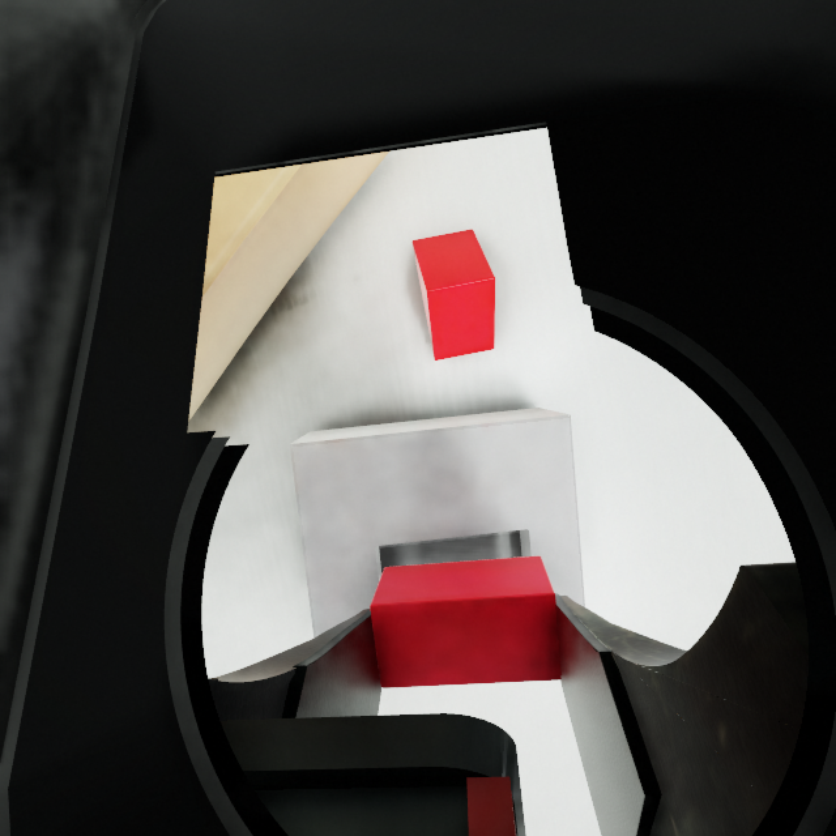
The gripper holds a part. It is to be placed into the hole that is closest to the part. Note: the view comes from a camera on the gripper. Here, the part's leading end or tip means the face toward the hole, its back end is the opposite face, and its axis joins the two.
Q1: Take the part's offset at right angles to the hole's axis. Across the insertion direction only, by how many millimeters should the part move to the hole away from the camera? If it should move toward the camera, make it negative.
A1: -2.2 mm
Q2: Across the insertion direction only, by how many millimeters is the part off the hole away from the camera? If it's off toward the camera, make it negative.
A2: +2.2 mm
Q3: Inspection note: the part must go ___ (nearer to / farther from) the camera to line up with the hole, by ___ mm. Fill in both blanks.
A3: Nearer to, 2.2 mm
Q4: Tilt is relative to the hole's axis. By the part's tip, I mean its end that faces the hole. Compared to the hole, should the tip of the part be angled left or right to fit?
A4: Left.
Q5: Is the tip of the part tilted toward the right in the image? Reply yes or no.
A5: yes
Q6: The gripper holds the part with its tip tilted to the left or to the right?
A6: The tip is tilted to the right.
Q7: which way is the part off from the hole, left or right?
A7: right
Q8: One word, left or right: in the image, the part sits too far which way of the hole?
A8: right
